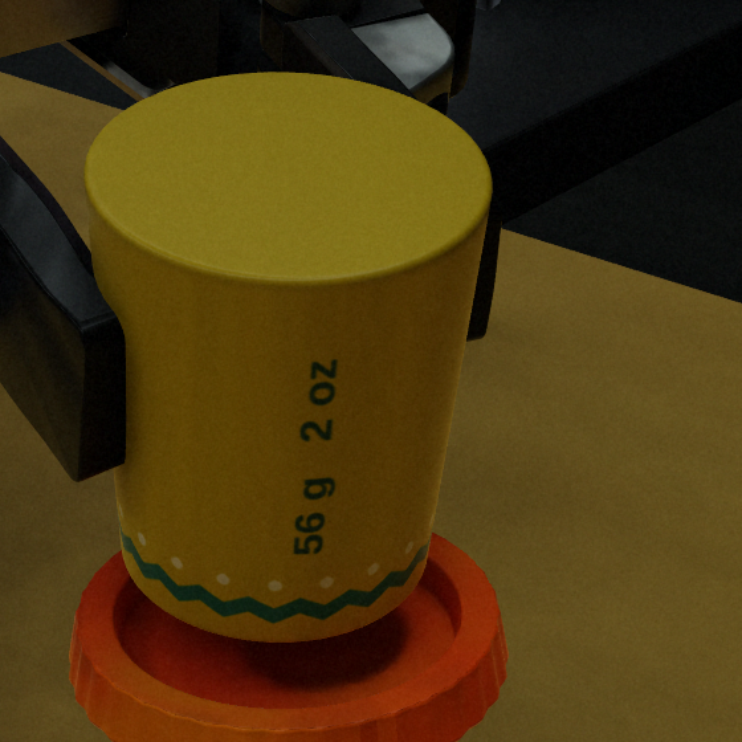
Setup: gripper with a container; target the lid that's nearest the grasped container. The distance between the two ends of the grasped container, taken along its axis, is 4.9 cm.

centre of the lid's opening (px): [287, 608]
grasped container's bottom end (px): [274, 546]
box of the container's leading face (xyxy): [121, 456, 428, 644]
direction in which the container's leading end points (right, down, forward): [-0.05, 0.79, 0.61]
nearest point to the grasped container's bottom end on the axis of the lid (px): [286, 556]
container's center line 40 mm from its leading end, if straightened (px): [266, 222]
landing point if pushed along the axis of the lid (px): [276, 598]
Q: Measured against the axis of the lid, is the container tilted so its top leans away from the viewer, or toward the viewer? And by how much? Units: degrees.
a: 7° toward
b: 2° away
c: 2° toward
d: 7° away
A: a
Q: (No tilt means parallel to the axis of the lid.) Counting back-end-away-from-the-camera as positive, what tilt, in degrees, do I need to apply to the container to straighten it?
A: 7 degrees
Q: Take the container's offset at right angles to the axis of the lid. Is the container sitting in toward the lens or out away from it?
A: out
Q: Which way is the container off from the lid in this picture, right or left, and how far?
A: Left, 1 mm
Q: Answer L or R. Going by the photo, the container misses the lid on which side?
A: L
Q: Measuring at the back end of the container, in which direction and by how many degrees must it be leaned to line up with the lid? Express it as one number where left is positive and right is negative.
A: +3°
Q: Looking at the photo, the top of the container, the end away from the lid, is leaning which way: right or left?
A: right
